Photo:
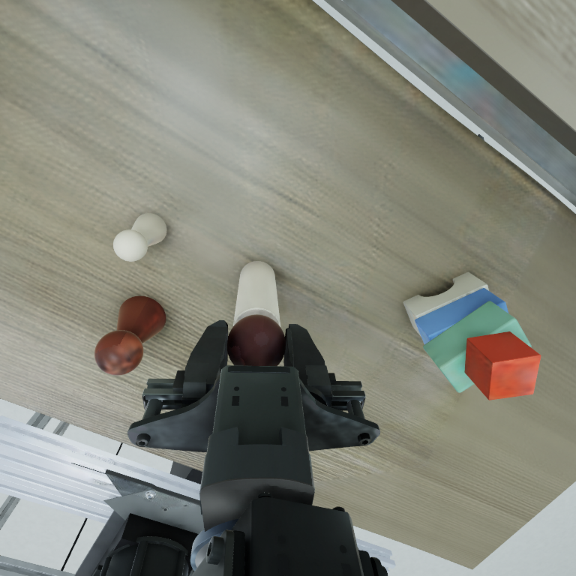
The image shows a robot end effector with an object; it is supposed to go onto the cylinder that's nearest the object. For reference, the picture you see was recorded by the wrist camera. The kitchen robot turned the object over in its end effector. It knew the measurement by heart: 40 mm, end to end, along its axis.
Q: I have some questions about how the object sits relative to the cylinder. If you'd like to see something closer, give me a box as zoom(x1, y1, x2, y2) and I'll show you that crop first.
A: zoom(190, 260, 320, 390)
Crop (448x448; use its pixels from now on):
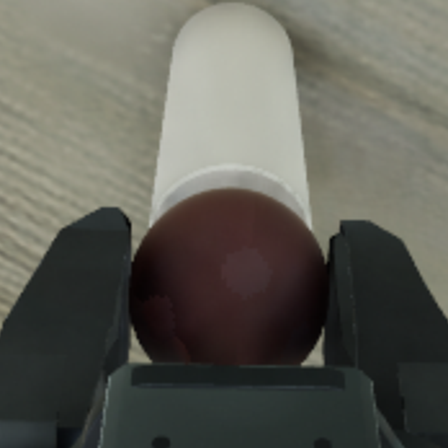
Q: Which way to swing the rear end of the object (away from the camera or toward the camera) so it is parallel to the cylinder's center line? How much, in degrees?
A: away, 1.1 degrees
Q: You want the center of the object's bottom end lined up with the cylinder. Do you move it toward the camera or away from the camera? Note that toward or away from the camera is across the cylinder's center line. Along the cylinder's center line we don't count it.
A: away
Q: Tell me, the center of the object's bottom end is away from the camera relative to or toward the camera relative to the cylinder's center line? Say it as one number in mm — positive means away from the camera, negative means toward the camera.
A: -3.3
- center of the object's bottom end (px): [230, 262]
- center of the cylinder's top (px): [230, 243]
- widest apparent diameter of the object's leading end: 174 px
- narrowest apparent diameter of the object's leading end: 153 px
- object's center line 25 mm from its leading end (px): [228, 345]
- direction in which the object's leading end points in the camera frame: [-0.07, -0.37, 0.93]
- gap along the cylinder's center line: 12.5 mm
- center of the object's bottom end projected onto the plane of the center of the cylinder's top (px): [230, 226]
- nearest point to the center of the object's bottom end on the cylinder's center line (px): [230, 279]
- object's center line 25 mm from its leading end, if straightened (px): [229, 348]
